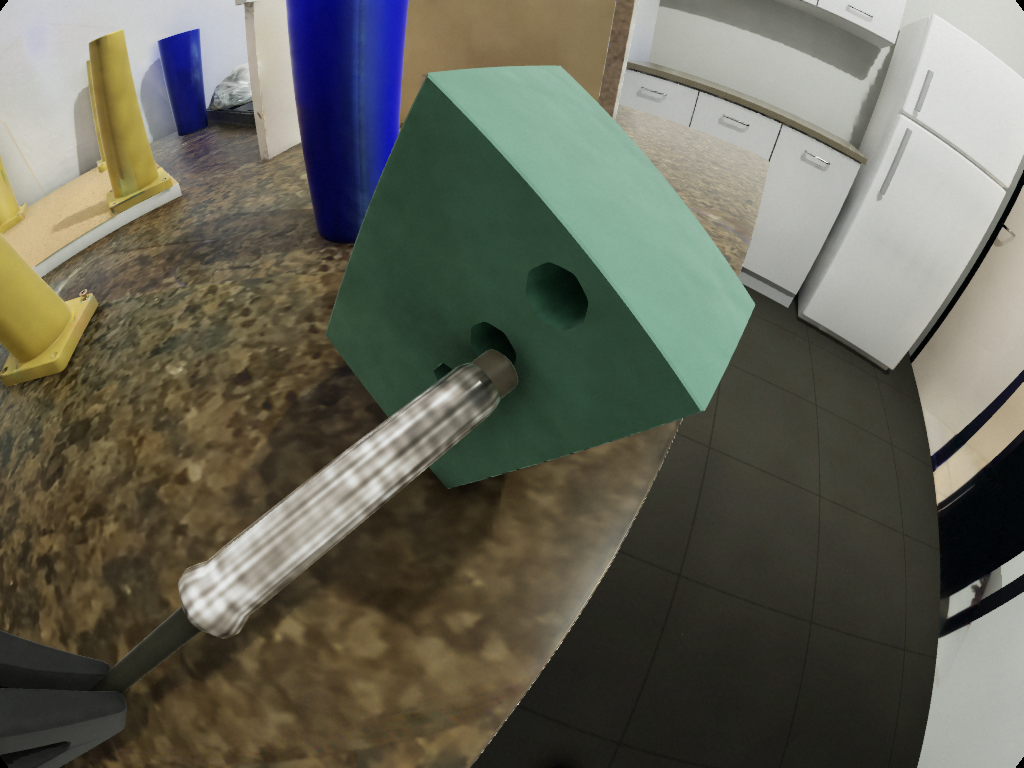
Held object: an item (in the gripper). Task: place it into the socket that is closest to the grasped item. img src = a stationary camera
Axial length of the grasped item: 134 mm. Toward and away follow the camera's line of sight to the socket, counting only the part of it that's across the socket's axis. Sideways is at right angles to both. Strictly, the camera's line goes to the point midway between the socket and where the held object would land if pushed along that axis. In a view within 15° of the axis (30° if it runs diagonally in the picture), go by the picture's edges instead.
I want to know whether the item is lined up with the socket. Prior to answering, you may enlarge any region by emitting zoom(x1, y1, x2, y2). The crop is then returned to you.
zoom(370, 270, 610, 510)
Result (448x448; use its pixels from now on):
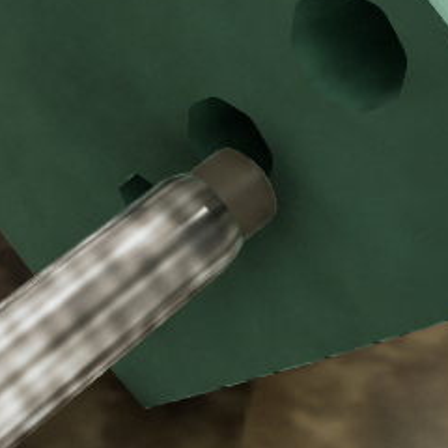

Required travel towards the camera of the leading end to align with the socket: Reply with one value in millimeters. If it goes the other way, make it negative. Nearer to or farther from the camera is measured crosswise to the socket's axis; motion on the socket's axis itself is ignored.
-1.7

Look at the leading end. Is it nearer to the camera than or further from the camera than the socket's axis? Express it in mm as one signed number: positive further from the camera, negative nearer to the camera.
-1.7

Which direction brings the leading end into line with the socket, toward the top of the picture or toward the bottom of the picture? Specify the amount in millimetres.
4.0 mm up

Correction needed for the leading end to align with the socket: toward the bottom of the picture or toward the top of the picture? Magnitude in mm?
4.0 mm up

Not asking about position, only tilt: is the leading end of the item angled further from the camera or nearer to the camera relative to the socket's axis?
Nearer
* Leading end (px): [254, 177]
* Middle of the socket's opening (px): [228, 146]
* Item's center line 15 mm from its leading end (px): [138, 268]
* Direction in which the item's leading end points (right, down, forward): [0.71, -0.58, 0.39]
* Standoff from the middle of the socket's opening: 1.1 mm
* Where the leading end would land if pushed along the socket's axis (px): [261, 171]
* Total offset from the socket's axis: 4.4 mm
